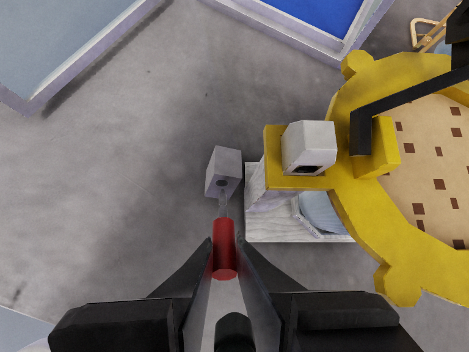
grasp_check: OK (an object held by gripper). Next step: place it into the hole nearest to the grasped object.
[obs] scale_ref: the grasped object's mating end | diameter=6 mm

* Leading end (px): (222, 189)
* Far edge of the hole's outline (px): (221, 186)
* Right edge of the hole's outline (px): (228, 183)
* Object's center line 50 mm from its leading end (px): (223, 247)
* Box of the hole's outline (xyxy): [215, 179, 228, 186]
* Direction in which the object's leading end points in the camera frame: [-0.06, -0.66, 0.75]
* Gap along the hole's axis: 6.2 mm
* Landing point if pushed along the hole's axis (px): (222, 183)
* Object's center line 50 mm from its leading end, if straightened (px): (221, 255)

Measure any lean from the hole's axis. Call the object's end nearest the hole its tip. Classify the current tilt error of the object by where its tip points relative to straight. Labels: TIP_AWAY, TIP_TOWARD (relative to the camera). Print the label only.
TIP_AWAY

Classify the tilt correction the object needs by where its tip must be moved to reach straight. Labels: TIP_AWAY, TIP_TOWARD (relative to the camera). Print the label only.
TIP_TOWARD

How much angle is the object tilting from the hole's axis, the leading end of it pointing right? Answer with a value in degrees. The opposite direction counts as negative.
-2
